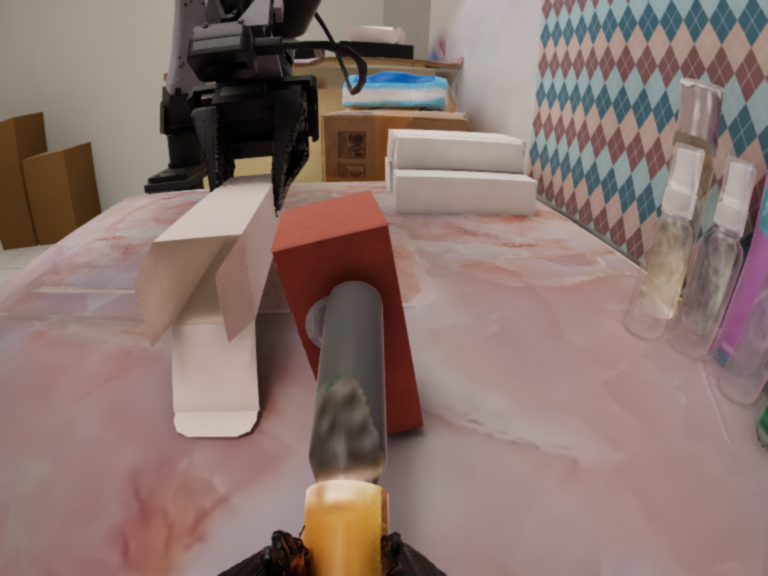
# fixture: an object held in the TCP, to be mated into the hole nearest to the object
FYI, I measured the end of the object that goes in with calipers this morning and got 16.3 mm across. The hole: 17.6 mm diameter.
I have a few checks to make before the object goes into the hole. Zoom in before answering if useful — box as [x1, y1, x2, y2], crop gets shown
[240, 130, 550, 440]
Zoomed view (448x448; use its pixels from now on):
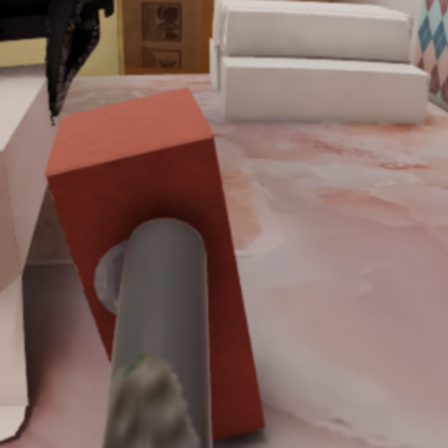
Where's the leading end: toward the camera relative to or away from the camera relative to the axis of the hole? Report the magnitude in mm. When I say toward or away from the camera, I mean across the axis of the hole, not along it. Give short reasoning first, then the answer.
Leading end at (165, 247), hole at (145, 281)
Gap along the axis ≈ 2.5 mm
Pushed straight in, it lands at (164, 242)
Its miss has a component of 36.1 px toward the camera
Scale that way ≈ 4.07 px/mm
Offset = 36.1 / 4.07 = 8.9 mm
So: 8.9 mm toward
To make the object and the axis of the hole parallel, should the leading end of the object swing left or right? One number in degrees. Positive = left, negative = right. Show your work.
Leading end at (165, 247)
30 mm back along its center line: (159, 365)
If it were straight, that would be at (182, 338)
The difference has a component of 26.8 px left
At about 6.12 px/mm, that's 26.8 / 6.12 = 4.4 mm
Its back end leans asin(4.4 / 30) = 8° that way, so its leading end points right
So: 8
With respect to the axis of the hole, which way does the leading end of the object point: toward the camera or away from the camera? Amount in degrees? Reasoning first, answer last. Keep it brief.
Leading end at (165, 247)
30 mm back along its center line: (159, 365)
If it were straight, that would be at (182, 338)
The difference has a component of 26.2 px away from the camera
At about 4.68 px/mm, that's 26.2 / 4.68 = 5.6 mm
Its back end leans asin(5.6 / 30) = 11° that way, so its leading end points toward the camera
So: 11 degrees toward
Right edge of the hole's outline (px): (185, 275)
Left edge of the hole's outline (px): (104, 286)
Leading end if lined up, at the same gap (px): (145, 287)
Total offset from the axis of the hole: 10.3 mm
